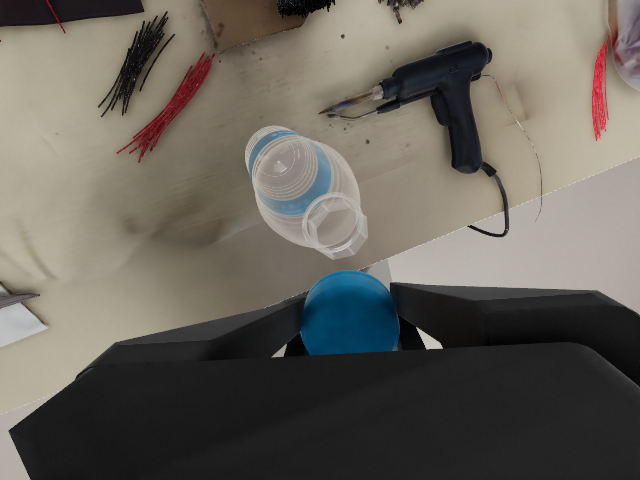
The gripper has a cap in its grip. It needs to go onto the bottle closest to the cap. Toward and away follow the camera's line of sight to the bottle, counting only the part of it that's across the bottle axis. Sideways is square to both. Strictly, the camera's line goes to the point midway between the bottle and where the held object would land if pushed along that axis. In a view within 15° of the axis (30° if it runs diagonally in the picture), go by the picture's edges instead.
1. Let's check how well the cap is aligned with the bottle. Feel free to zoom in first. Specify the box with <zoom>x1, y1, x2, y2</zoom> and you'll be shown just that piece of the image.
<zoom>190, 170, 450, 430</zoom>
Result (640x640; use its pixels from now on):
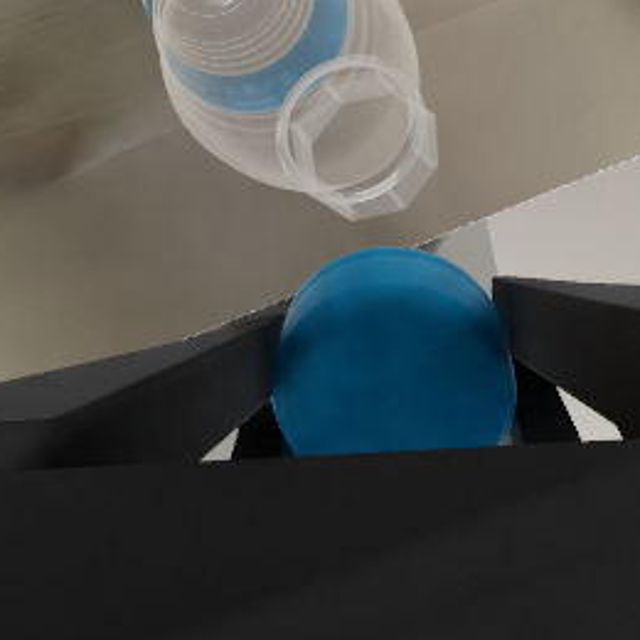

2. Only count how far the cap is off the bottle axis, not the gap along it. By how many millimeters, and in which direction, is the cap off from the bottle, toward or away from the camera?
7 mm away from the camera

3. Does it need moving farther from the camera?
No.

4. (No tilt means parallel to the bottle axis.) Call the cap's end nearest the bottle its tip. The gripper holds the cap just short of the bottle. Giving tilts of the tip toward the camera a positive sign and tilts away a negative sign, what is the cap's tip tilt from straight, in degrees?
-18°

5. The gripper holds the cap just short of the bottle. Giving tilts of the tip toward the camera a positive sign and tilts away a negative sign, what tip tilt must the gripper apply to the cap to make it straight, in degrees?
+18°

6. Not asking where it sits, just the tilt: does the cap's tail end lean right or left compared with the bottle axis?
Left

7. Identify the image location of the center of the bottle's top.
[373, 155]

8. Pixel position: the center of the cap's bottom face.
[391, 348]

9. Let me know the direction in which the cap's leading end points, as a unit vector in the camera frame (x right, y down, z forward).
[0.08, -0.27, 0.96]

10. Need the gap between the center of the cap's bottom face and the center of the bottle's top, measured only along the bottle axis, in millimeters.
38

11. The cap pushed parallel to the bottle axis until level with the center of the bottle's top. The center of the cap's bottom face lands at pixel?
[324, 232]
